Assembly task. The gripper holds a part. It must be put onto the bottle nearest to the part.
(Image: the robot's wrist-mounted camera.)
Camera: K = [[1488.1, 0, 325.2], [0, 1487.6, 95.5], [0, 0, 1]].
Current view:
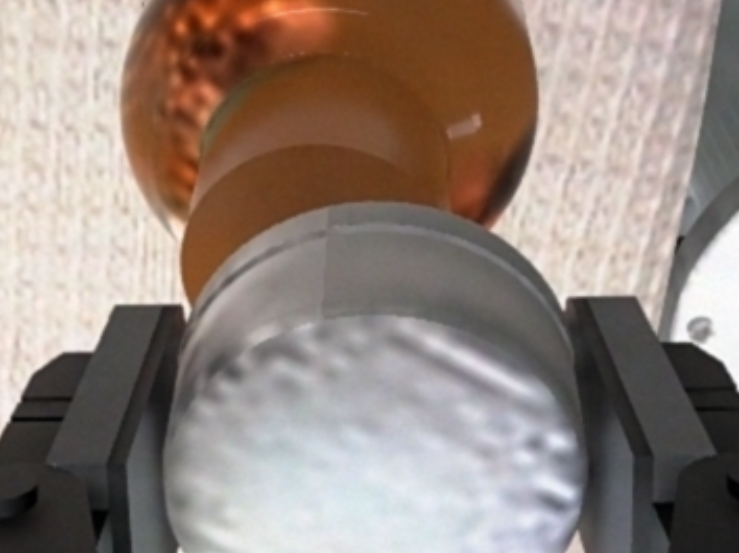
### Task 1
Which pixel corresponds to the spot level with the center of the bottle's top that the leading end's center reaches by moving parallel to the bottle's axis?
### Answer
(369, 225)
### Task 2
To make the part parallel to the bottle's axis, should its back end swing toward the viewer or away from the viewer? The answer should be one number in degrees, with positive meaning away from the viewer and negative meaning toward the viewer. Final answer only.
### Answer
0.5
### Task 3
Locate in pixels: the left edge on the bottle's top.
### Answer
(178, 268)
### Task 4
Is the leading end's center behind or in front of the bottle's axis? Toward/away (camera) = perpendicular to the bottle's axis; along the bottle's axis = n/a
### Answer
In front
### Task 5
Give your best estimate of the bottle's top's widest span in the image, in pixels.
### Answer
276
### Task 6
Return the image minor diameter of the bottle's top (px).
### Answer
236
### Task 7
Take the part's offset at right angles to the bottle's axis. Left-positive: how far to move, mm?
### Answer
7 mm
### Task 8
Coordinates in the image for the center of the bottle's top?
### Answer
(317, 267)
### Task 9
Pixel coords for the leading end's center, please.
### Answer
(376, 373)
